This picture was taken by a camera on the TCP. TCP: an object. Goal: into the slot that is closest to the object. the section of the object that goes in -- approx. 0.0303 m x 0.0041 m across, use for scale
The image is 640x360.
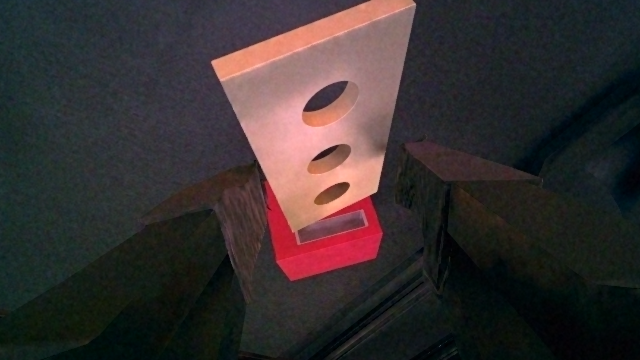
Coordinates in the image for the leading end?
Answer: [332, 206]
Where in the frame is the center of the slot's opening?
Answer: [330, 226]
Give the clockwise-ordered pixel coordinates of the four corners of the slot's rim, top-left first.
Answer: [296, 227], [360, 210], [365, 226], [300, 243]
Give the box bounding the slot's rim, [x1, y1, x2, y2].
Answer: [296, 210, 365, 243]
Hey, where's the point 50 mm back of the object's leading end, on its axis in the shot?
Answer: [325, 115]
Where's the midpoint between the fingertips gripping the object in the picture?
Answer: [329, 169]
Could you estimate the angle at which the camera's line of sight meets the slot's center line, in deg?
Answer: 19°
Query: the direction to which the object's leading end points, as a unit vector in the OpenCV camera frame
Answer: [0.06, 0.42, 0.91]
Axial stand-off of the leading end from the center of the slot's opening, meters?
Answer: 0.0738 m
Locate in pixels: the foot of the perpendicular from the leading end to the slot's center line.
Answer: [321, 157]
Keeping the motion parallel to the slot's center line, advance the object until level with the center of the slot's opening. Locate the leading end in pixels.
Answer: [338, 261]
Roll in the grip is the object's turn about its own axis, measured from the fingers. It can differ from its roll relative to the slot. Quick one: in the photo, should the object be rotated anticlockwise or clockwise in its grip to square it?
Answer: It should be rotated clockwise in its grip.
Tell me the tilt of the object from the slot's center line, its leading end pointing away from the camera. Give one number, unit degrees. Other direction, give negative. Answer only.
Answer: +1
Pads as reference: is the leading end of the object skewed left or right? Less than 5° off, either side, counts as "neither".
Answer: neither
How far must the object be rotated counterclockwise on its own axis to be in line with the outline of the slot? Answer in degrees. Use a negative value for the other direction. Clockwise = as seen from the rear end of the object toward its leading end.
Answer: -12
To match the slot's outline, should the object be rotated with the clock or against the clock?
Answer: with
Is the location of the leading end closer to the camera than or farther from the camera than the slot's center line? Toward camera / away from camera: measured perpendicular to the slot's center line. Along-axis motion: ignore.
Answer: Closer
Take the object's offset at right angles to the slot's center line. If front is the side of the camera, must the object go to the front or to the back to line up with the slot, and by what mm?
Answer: To the back, 18.4 mm.
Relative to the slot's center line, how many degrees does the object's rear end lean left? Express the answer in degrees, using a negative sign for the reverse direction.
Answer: -1
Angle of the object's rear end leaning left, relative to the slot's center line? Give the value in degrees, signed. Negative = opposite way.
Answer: -1
